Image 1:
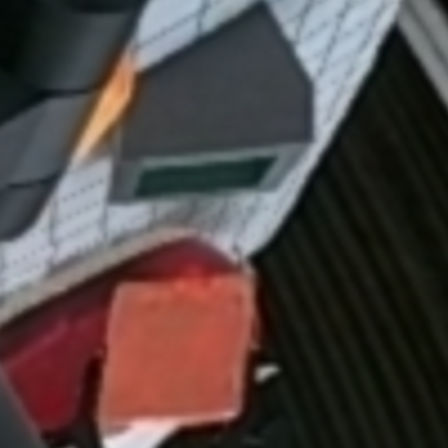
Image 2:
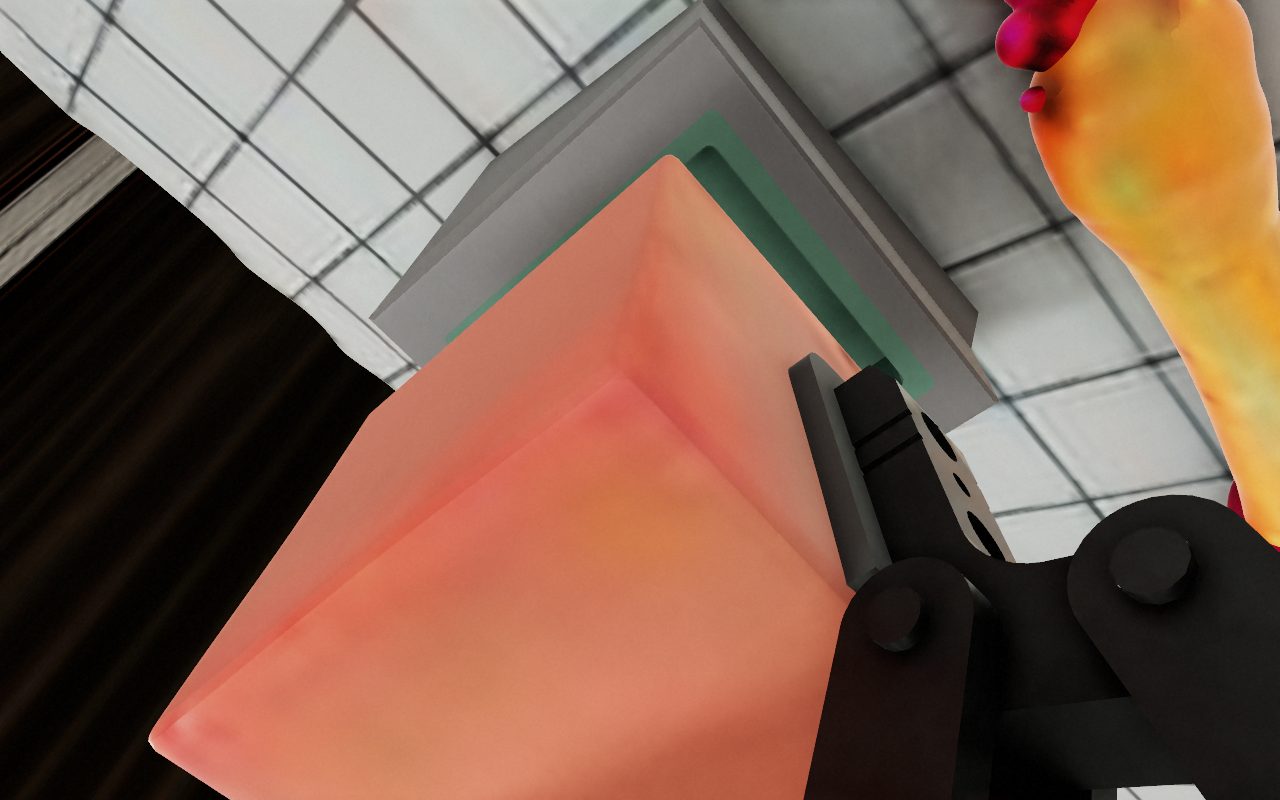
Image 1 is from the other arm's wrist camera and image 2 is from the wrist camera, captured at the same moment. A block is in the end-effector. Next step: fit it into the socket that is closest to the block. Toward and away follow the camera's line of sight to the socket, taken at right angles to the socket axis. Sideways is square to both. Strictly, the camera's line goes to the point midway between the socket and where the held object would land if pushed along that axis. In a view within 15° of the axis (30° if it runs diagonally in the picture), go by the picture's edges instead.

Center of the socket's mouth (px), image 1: (203,178)
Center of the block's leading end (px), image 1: (181,288)
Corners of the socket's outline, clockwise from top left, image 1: (143,168), (280,154), (258,186), (133,197)
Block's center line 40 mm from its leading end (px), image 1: (171,365)
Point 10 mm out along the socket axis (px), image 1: (202,197)
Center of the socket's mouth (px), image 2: (688,362)
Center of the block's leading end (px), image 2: (651,439)
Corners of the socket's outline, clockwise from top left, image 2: (471,342), (710,141), (908,383), (670,536)
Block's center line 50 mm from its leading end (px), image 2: (625,658)
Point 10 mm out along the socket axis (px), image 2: (686,383)
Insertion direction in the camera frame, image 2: [0.08, -0.49, 0.87]
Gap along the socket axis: 54.6 mm
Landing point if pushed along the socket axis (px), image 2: (667,309)
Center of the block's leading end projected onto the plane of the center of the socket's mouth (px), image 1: (191,184)

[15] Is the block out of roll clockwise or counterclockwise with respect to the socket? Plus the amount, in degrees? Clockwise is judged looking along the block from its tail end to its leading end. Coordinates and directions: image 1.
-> Counterclockwise, 1°

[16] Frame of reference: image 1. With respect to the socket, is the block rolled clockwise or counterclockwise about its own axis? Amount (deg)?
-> Counterclockwise, 1°

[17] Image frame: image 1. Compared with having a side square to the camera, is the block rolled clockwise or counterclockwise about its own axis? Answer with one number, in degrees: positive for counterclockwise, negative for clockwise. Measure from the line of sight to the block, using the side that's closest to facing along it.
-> -5

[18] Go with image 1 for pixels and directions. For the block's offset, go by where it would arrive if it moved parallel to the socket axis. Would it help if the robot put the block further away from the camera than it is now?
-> No

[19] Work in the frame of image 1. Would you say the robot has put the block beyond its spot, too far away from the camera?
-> Yes

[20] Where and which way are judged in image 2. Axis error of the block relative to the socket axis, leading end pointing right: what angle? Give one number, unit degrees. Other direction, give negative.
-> 0
